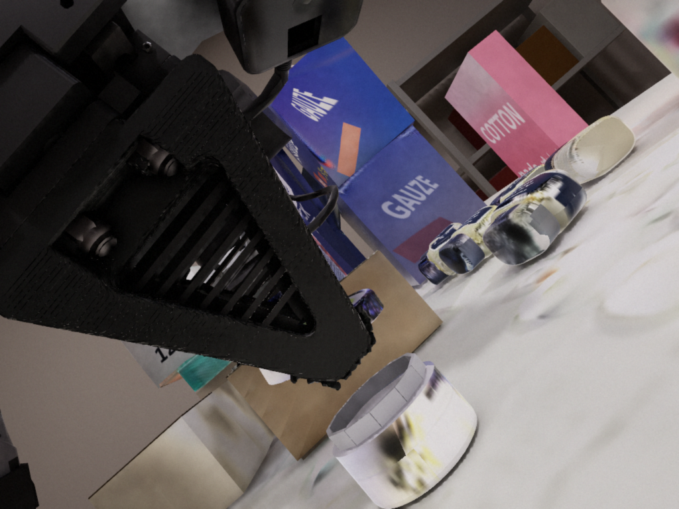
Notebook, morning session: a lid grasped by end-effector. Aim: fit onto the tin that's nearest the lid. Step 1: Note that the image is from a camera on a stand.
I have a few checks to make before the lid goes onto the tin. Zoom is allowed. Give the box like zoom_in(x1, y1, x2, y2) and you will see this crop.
zoom_in(250, 240, 480, 470)
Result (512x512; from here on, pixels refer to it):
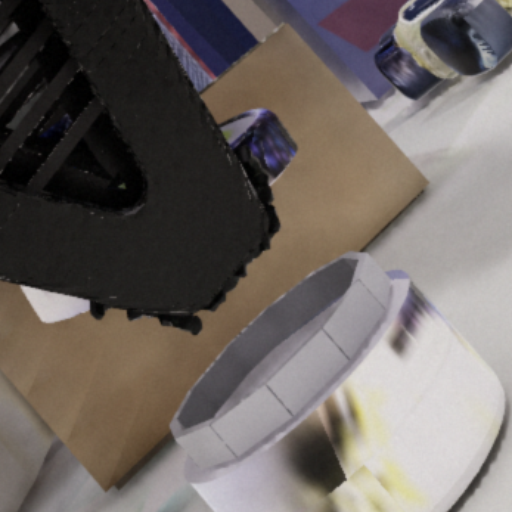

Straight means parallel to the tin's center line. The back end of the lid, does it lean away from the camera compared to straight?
No

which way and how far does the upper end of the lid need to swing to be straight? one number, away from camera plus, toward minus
+6°

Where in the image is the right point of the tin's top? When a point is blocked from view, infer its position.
(362, 249)

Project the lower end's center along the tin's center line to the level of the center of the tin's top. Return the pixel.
(265, 339)

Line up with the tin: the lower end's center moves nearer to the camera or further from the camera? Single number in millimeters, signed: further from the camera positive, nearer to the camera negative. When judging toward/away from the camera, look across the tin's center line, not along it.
-0.6

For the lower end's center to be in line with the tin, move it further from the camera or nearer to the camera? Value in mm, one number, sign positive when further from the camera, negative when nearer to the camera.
-0.6

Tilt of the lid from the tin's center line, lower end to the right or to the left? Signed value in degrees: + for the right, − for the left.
-7

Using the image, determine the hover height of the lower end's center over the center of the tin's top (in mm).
19.5 mm

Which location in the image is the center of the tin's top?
(266, 339)
